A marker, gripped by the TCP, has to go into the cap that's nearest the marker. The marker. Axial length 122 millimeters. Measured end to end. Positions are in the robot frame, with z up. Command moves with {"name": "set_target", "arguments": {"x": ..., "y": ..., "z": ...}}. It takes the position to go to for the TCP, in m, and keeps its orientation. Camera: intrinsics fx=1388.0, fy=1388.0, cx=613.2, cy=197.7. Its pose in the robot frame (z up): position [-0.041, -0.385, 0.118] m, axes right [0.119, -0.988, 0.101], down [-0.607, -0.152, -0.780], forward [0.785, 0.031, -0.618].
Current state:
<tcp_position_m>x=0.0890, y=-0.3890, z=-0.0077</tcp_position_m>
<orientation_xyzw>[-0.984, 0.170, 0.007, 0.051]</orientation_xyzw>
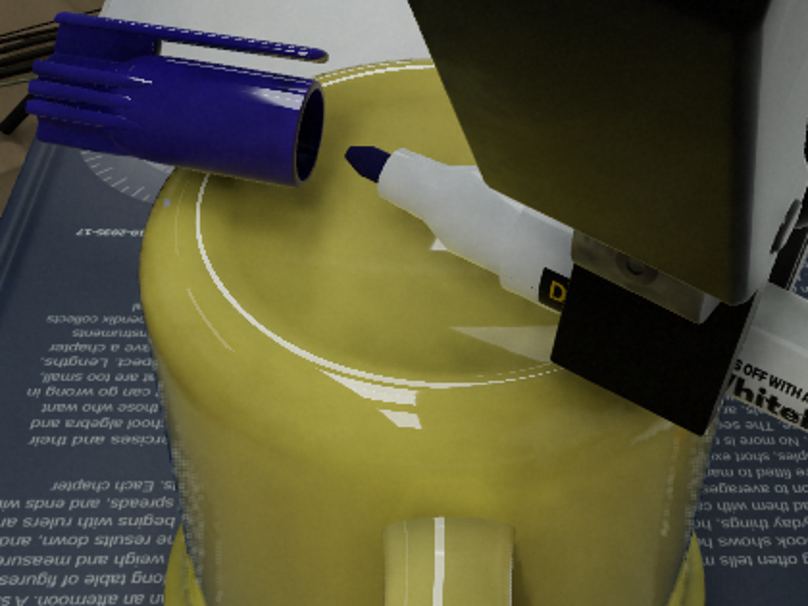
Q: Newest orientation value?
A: [-0.984, 0.170, 0.007, 0.051]
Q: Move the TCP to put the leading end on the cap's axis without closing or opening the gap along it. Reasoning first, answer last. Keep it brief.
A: Now at x=0.0890, y=-0.3890, z=-0.0077
Move by x=0.0074, y=0.0001, z=-0.0041
x: 0.0890 + 0.0074 = 0.0964
y: -0.3890 + 0.0001 = -0.3889
z: -0.0077 - 0.0041 = -0.0118
=> {"name": "set_target", "arguments": {"x": 0.0964, "y": -0.3889, "z": -0.0118}}
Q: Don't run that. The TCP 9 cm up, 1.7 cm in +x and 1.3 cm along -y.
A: {"name": "set_target", "arguments": {"x": 0.1060, "y": -0.4020, "z": 0.0823}}
